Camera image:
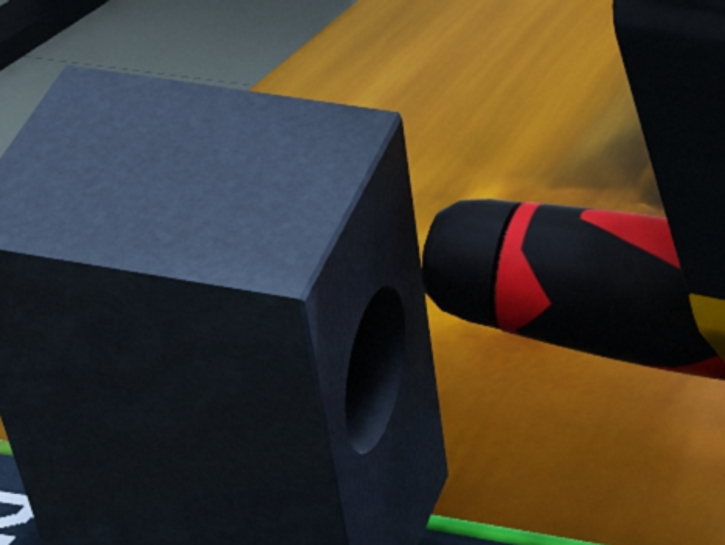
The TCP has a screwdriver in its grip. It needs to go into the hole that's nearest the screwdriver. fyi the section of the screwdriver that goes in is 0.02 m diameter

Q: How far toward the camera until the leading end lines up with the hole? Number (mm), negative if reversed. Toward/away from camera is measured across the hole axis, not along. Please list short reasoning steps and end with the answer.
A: Leading end at (427, 250), hole at (376, 369)
Gap along the axis ≈ 5.2 mm
Pushed straight in, it lands at (392, 245)
Its miss has a component of 4.0 px toward the camera
Scale that way ≈ 2.25 px/mm
Offset = 4.0 / 2.25 = 1.8 mm
So: -1.8

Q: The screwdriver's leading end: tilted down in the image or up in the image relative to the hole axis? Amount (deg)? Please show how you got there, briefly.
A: Leading end at (427, 250)
30 mm back along its center line: (636, 289)
If it were straight, that would be at (636, 283)
The difference has a component of 5.7 px down in the image
At about 7.4 px/mm, that's 5.7 / 7.4 = 0.8 mm
Its tail end leans asin(0.8 / 30) = 2° that way, so its leading end points up in the image
So: Up, 2°
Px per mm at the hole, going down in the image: 7.1
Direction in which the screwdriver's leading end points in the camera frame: [-0.95, -0.19, 0.23]
